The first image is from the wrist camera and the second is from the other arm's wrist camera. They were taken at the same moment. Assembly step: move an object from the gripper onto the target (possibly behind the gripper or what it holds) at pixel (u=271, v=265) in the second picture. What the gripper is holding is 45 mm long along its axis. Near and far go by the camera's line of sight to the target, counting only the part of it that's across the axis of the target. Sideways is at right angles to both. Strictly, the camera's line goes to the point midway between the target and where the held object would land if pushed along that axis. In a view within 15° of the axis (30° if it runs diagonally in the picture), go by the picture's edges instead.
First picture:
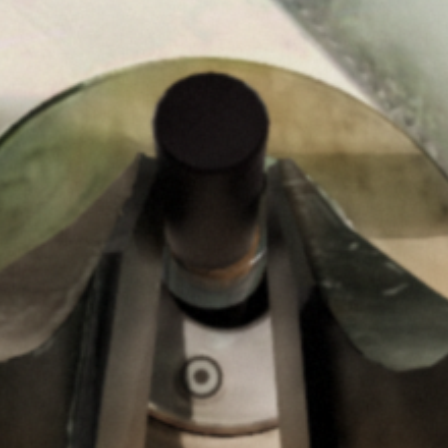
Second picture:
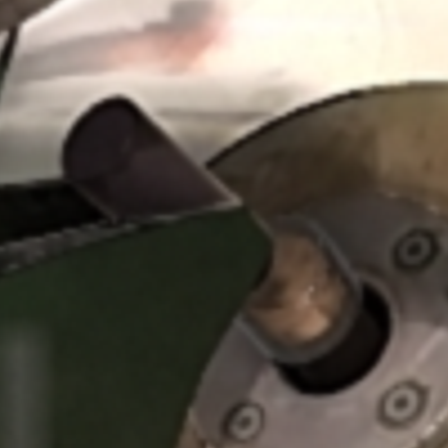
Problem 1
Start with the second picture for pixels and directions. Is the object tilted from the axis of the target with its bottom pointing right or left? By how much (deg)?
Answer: right, 8°

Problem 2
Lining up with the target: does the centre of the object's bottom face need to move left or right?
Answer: right

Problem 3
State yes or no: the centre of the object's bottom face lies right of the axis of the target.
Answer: no
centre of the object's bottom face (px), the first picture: [211, 227]
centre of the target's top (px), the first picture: [218, 221]
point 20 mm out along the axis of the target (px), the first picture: [228, 171]
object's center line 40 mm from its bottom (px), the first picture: [210, 134]
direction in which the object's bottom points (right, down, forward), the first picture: [0.00, 0.50, 0.87]
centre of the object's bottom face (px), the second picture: [239, 264]
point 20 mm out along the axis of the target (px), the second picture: [225, 206]
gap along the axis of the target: 5.5 mm
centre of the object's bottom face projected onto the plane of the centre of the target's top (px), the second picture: [251, 279]
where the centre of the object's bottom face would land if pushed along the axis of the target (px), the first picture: [209, 240]

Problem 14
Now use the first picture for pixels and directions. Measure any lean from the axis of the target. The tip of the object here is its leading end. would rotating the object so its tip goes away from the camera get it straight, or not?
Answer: no
